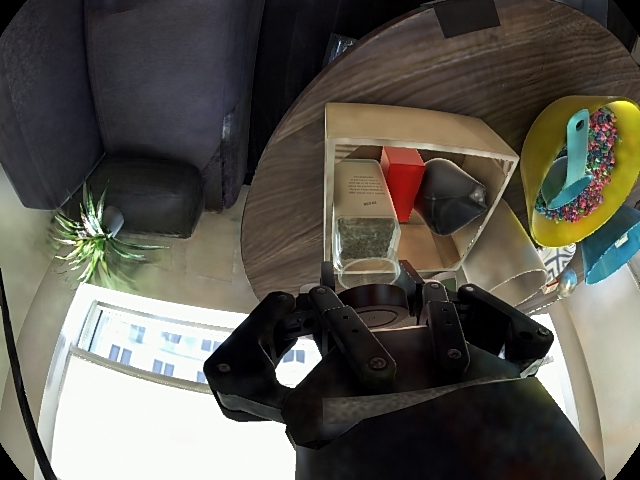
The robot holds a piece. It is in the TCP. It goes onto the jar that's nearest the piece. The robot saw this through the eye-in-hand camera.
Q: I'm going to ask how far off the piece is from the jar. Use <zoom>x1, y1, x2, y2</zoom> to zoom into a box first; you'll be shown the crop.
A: <zoom>310, 230, 450, 370</zoom>
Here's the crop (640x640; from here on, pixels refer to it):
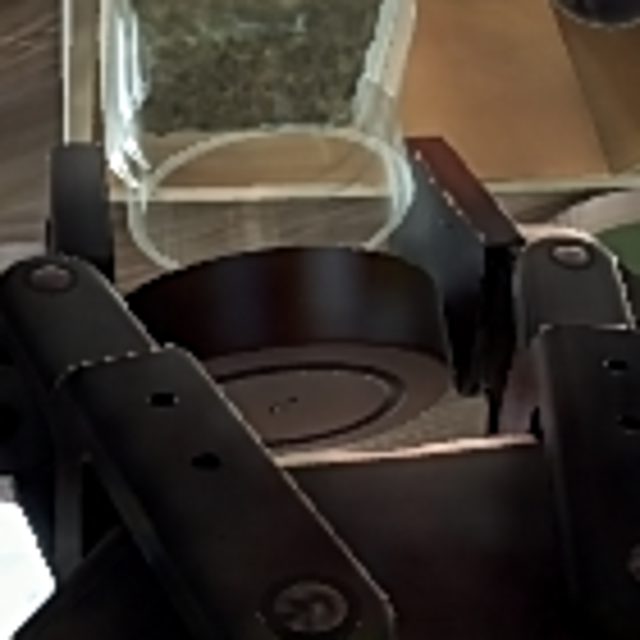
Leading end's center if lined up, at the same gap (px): (284, 299)
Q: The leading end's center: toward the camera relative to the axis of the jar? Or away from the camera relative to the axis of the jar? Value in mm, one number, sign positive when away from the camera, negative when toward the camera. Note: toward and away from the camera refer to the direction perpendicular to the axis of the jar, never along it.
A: +5.5
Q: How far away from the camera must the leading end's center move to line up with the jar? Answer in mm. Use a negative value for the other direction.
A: -5.5
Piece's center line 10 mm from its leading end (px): (280, 392)
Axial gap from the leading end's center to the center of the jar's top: 13.5 mm
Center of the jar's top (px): (272, 211)
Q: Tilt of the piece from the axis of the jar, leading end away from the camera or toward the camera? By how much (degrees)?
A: Toward, 4 degrees
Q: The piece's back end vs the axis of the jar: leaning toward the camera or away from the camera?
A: Away
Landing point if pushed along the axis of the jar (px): (261, 234)
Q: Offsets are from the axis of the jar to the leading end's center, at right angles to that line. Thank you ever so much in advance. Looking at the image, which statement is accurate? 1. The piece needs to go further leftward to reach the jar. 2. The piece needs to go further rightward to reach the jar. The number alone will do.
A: 2
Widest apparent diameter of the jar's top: 286 px
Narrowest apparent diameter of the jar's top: 156 px
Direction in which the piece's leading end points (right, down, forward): [-0.01, -0.80, 0.60]
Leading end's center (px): (272, 321)
